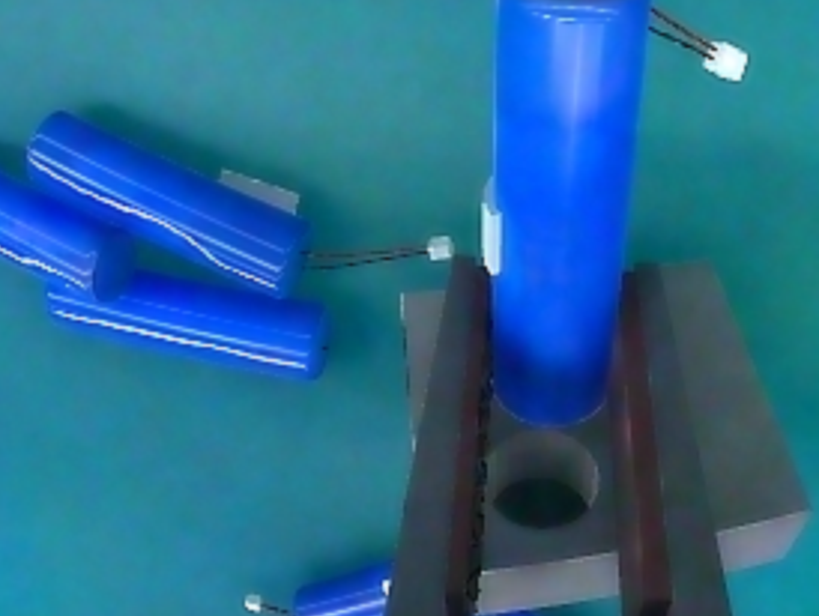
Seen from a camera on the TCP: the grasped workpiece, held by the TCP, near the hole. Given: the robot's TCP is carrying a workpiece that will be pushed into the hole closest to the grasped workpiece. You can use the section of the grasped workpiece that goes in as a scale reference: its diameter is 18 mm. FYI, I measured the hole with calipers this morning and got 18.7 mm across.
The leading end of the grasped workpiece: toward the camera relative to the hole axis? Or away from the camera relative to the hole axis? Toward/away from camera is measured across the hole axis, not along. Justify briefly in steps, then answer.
Leading end at (550, 388), hole at (541, 477)
Gap along the axis ≈ 12.9 mm
Pushed straight in, it lands at (548, 429)
Its miss has a component of 49.2 px away from the camera
Scale that way ≈ 5.14 px/mm
Offset = 49.2 / 5.14 = 9.6 mm
Answer: Away
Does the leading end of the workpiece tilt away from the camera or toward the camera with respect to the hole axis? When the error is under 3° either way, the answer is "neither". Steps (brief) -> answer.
If it were straight, the workpiece would be seen about 33° from end-on
It's seen about 43° from end-on
Its tail end leans 43 - 33 = 10° away from the camera, so its leading end points toward the camera
Answer: Toward
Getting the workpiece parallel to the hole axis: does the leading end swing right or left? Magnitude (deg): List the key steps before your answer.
Leading end at (550, 388)
50 mm back along its center line: (568, 108)
If it were straight, that would be at (563, 148)
The difference has a component of 3.2 px right
At about 8.35 px/mm, that's 3.2 / 8.35 = 0.4 mm
Its tail end leans asin(0.4 / 50) = 0° that way
Answer: 0°
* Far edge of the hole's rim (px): (543, 429)
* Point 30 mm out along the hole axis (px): (545, 377)
